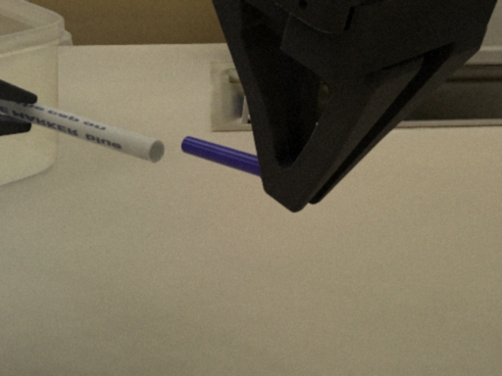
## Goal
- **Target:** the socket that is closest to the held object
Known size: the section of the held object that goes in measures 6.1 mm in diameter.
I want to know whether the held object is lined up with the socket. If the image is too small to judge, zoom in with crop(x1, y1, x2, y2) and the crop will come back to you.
crop(140, 50, 290, 200)
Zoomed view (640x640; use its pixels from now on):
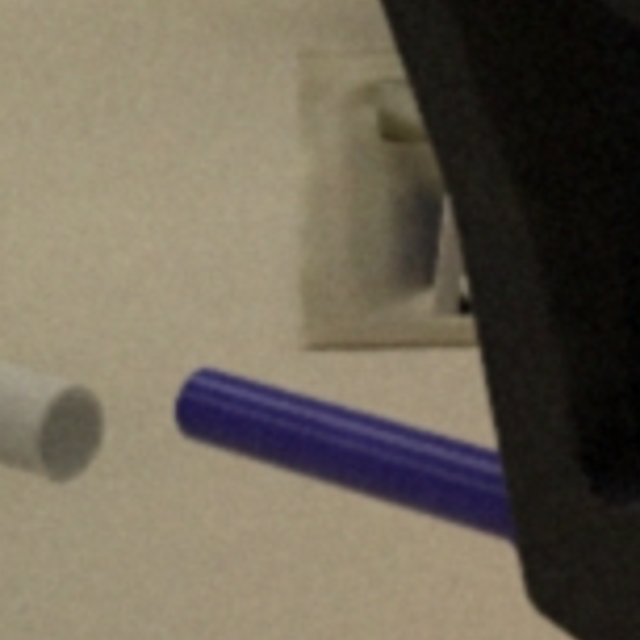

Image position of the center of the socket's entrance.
(68, 434)

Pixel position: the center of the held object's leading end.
(202, 404)

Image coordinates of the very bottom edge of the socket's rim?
(56, 474)

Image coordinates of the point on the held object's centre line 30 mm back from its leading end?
(477, 488)

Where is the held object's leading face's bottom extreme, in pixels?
(190, 440)

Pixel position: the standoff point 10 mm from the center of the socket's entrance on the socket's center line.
(157, 462)

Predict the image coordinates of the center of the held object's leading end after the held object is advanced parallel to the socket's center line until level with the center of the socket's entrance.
(67, 363)

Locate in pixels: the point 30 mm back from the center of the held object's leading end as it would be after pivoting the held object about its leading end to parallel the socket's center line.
(488, 492)

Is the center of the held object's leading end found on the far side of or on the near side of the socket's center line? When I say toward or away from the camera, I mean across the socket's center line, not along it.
near side

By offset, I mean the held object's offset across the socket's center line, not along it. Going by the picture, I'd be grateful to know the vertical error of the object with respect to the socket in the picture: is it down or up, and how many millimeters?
Up, 5.5 mm

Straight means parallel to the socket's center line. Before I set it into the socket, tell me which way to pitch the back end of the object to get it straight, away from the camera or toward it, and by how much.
Away from the camera by 2.6°

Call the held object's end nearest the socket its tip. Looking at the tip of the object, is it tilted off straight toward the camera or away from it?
Away
